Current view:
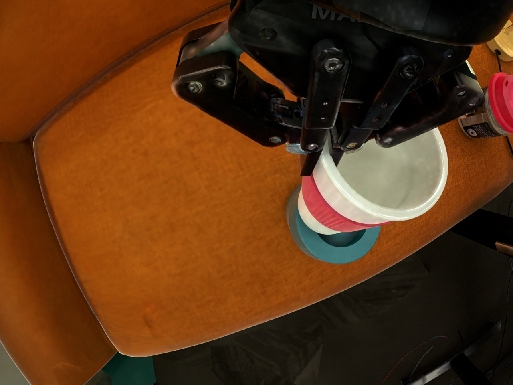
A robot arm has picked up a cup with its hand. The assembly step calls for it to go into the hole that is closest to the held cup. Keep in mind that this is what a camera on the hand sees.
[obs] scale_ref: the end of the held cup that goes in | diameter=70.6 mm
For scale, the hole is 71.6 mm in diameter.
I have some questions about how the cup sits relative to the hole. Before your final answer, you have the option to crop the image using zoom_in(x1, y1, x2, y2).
zoom_in(250, 70, 460, 280)
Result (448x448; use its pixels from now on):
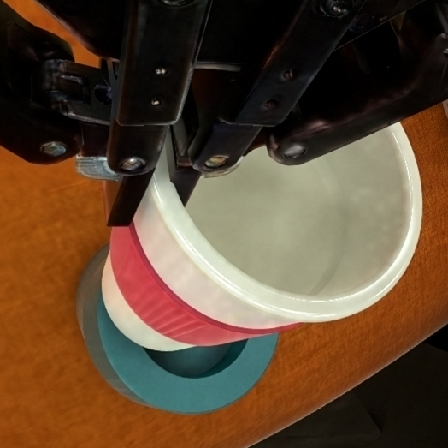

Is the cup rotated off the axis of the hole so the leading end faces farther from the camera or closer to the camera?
Farther

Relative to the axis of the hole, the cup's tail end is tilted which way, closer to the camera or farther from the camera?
Closer

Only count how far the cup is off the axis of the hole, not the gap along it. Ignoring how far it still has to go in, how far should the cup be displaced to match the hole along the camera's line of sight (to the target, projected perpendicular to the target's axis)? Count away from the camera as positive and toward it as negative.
+15.2 mm

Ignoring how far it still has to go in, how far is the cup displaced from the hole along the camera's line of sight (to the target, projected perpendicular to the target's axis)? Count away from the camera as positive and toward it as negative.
-15.2 mm

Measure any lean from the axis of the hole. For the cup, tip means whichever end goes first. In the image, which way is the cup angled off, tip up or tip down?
Tip down
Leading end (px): [164, 287]
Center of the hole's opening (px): [195, 312]
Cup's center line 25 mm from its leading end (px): [176, 275]
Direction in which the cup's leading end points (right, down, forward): [0.01, 0.27, 0.96]
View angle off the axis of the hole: 23 degrees
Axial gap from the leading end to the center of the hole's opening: 6.6 mm
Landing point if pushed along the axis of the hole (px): [160, 288]
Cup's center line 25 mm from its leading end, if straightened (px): [181, 280]
